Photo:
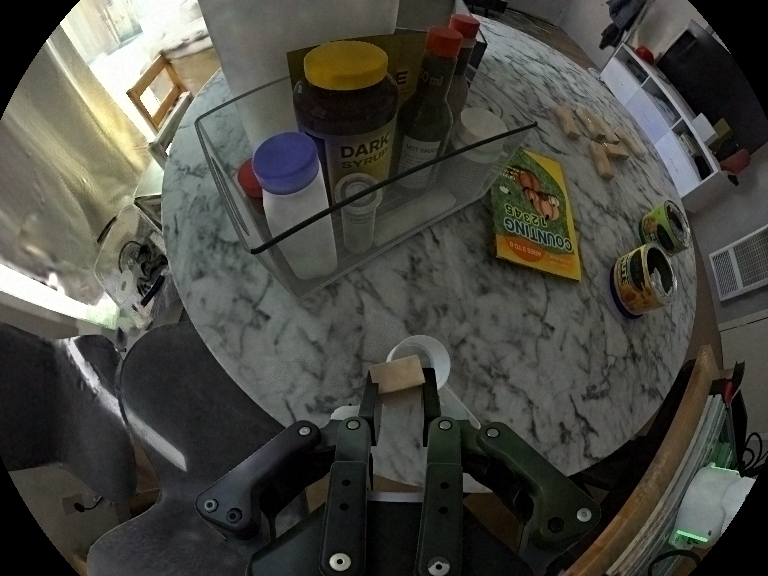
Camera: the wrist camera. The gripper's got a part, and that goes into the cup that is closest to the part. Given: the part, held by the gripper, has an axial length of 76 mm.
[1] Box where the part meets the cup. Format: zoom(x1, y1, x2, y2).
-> zoom(320, 290, 520, 490)
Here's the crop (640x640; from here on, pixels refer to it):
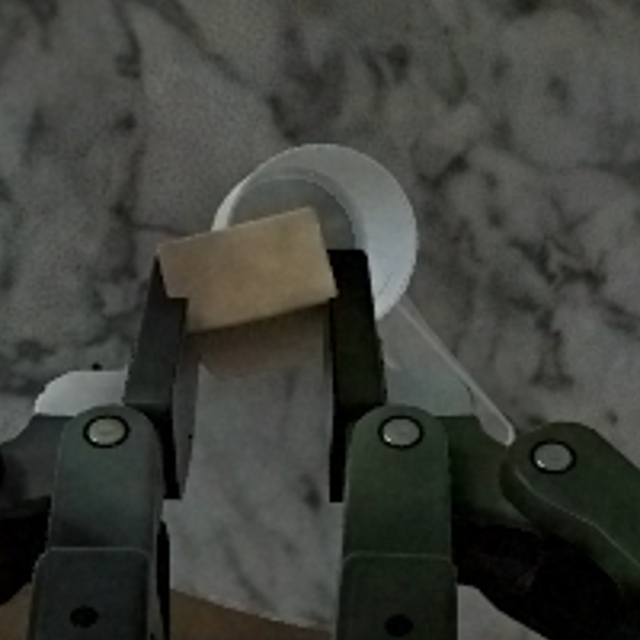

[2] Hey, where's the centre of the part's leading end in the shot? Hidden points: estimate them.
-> (262, 338)

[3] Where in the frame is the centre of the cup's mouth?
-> (323, 241)

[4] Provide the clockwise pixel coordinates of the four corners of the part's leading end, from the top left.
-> (202, 319), (307, 293), (324, 356), (217, 383)

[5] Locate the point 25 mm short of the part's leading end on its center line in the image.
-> (258, 322)

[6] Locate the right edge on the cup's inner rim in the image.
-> (413, 239)

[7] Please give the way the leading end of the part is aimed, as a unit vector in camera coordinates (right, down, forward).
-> [0.09, 0.48, 0.87]

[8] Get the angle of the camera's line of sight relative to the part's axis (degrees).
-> 8

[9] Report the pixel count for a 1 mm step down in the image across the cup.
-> 4.2

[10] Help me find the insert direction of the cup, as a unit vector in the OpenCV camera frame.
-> [-0.09, 0.28, 0.96]

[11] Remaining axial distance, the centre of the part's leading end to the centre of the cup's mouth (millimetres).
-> Hard to tell when looking along the axis: probably 0 to 23 mm. A look from the side would settle it.

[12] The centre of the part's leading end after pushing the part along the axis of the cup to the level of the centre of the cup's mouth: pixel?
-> (259, 336)

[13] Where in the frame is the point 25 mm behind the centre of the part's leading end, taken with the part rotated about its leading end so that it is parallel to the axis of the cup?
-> (281, 348)

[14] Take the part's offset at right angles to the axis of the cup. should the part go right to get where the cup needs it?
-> yes

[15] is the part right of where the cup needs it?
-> no

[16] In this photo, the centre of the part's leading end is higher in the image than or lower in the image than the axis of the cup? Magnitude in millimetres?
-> 22 mm lower

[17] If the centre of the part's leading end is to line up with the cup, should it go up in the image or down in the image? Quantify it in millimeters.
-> 22 mm up

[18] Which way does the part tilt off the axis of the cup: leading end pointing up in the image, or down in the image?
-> Down

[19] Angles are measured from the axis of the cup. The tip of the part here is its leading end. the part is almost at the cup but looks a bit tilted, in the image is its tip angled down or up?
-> its tip is angled down.

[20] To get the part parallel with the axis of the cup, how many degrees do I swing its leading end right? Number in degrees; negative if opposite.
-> -10

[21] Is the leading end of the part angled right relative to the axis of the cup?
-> Yes

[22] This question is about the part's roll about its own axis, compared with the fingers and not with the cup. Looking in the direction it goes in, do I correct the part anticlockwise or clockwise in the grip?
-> clockwise
